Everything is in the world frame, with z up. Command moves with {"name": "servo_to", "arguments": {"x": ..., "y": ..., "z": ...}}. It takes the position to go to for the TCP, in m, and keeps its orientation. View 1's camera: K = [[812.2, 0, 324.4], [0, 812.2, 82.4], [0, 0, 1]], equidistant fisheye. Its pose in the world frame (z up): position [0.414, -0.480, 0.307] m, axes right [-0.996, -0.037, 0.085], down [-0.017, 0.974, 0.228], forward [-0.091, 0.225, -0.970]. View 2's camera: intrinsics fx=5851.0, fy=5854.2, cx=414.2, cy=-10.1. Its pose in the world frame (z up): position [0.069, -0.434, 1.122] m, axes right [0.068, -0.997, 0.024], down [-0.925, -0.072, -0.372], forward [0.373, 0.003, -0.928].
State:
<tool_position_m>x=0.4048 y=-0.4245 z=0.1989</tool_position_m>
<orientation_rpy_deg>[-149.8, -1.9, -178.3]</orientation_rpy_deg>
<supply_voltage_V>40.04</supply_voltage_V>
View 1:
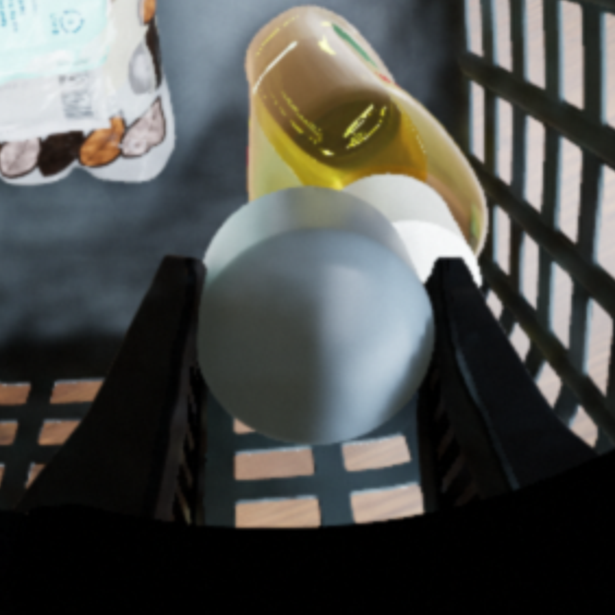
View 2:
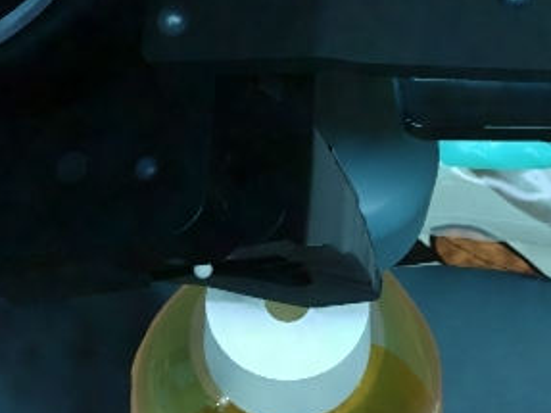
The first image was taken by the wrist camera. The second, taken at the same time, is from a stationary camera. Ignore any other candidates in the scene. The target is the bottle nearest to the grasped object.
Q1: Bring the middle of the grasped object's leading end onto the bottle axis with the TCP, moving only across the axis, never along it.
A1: {"name": "servo_to", "arguments": {"x": 0.3874, "y": -0.4188, "z": 0.1989}}
